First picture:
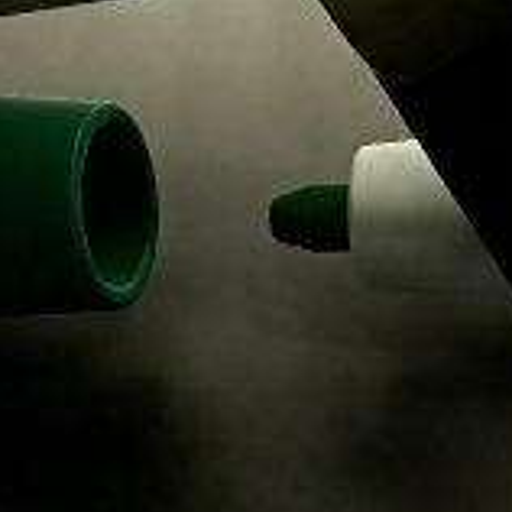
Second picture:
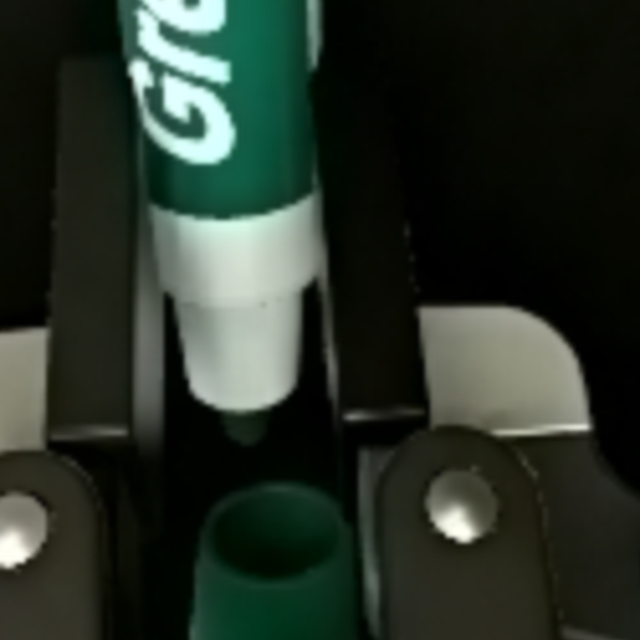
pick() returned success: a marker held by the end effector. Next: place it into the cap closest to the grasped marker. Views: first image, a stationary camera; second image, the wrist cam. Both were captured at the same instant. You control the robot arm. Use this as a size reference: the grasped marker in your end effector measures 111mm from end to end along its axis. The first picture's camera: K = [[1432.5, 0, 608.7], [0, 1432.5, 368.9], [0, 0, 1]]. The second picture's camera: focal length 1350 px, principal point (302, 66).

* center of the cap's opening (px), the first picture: (119, 205)
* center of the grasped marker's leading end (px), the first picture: (273, 219)
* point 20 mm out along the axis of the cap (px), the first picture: (379, 203)
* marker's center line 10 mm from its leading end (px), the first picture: (401, 217)
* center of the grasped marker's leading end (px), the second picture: (247, 435)
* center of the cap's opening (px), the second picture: (277, 531)
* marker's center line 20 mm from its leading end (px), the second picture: (236, 269)
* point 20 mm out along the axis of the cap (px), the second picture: (271, 373)
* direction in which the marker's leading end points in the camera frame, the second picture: [0.04, 0.91, 0.40]
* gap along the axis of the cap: 11 mm
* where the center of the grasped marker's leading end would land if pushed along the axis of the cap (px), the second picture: (251, 518)
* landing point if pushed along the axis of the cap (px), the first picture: (136, 220)

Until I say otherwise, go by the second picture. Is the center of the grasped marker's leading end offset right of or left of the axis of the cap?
left

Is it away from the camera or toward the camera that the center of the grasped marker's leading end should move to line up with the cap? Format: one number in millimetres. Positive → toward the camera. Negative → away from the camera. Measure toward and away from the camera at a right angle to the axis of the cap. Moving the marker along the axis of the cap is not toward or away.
2

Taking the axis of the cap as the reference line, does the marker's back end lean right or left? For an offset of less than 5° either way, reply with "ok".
ok

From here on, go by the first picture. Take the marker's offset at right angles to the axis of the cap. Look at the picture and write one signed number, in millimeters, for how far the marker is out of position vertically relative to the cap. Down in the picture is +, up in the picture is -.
+1 mm
